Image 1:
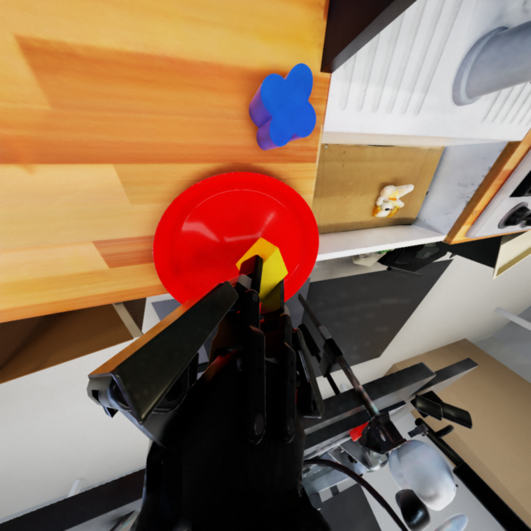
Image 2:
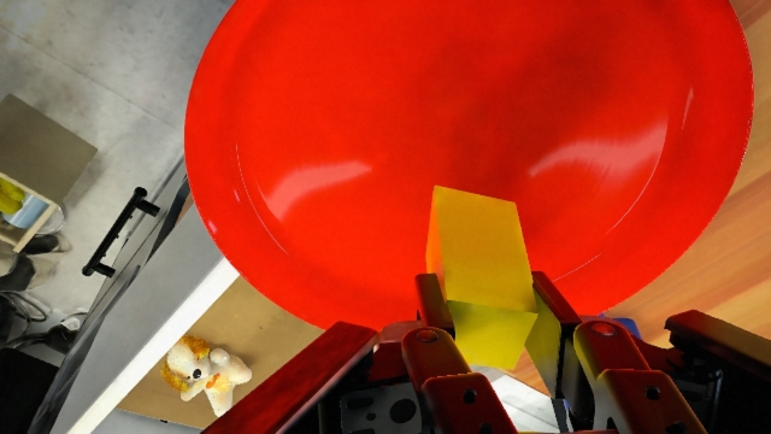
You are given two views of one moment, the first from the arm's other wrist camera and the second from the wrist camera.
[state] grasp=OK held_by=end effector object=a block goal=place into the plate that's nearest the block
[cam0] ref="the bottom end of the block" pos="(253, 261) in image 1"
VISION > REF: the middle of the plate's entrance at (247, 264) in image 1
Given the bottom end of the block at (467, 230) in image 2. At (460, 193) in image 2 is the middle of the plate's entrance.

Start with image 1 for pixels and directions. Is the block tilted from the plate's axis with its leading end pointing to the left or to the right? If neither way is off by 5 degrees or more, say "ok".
Left
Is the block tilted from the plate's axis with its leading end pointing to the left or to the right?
Left
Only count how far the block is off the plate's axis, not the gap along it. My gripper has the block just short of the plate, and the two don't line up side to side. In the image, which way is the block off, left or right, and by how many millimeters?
Right, 7.7 mm
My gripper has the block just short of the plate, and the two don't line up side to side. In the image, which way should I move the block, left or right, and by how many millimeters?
Left, 7.7 mm
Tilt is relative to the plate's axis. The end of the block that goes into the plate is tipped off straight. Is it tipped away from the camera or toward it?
away
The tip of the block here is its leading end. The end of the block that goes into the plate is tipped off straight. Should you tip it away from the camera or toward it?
toward
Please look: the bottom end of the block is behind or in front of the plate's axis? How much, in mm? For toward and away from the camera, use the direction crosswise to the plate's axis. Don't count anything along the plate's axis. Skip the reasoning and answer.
6.3 mm in front
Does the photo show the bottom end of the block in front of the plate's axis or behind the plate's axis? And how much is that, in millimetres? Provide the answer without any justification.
6.3 mm in front
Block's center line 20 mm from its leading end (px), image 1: (260, 268)
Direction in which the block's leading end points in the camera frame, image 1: [-0.39, -0.38, 0.84]
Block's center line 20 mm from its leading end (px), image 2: (475, 281)
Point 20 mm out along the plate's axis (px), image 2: (467, 233)
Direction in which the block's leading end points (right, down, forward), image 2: [-0.03, -0.79, 0.62]
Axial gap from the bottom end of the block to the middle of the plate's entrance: 8.0 mm
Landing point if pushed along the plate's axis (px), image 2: (465, 215)
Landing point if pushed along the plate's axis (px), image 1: (252, 257)
